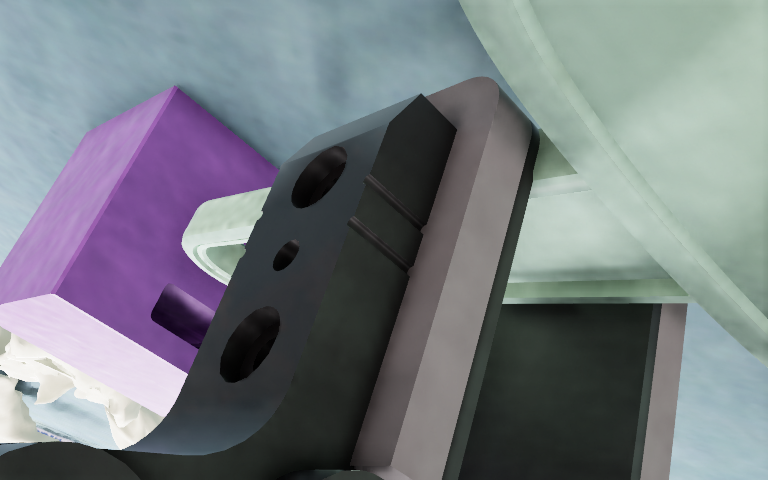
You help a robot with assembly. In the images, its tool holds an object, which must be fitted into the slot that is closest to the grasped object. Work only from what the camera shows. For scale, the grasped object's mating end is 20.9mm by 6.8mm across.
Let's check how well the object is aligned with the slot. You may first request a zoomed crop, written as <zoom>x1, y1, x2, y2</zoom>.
<zoom>0, 60, 400, 460</zoom>
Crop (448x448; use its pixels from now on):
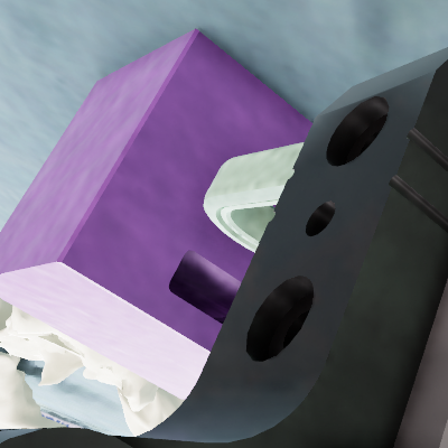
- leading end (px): (242, 220)
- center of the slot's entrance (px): (231, 302)
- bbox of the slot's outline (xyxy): [166, 247, 290, 355]
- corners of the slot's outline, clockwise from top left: (188, 247), (290, 315), (272, 355), (166, 289)
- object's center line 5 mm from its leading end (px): (261, 218)
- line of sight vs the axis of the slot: 31 deg
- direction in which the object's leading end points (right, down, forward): [-0.66, 0.06, 0.75]
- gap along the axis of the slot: 16.3 mm
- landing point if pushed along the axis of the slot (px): (186, 232)

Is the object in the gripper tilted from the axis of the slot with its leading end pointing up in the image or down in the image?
up

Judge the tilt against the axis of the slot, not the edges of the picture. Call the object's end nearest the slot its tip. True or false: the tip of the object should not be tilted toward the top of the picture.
True

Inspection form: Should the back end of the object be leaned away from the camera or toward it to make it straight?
The back end should be leaned 2° away from the camera.

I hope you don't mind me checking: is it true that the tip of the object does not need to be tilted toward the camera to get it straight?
No

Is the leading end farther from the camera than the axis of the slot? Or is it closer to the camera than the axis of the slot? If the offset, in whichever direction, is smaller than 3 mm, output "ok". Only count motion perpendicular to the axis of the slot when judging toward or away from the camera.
closer

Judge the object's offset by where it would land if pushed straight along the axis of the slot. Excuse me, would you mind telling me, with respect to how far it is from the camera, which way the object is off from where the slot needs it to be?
Too near the camera
